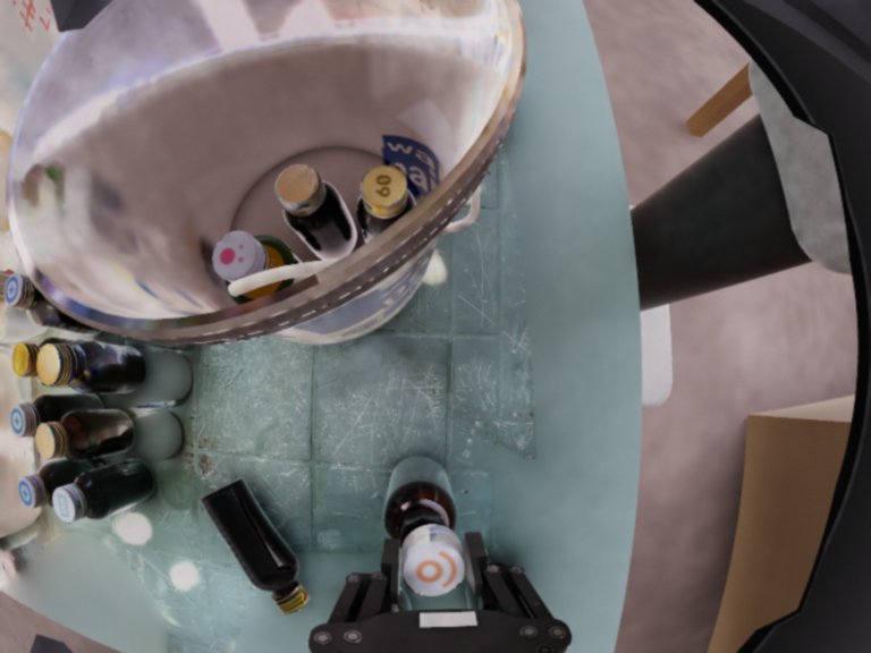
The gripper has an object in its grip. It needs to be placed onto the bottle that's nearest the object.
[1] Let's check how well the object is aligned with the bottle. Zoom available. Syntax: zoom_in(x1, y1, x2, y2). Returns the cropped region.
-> zoom_in(380, 490, 500, 610)
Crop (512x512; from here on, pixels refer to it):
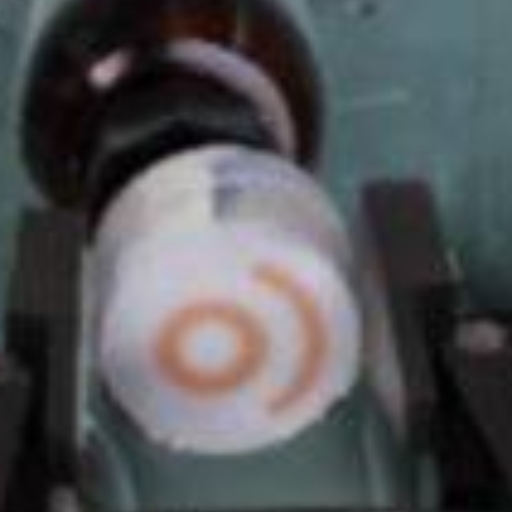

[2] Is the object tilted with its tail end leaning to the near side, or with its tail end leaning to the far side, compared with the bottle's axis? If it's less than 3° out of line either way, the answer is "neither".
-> neither
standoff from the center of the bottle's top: 12.6 mm
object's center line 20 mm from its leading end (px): (228, 342)
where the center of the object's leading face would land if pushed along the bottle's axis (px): (213, 226)

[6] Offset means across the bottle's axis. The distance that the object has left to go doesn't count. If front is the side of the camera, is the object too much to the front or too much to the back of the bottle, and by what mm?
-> Too much to the back, 1.8 mm.
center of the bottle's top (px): (189, 215)

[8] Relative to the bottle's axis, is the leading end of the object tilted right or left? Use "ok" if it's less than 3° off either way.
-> ok
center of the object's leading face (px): (218, 267)
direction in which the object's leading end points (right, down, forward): [-0.06, 0.11, 0.99]
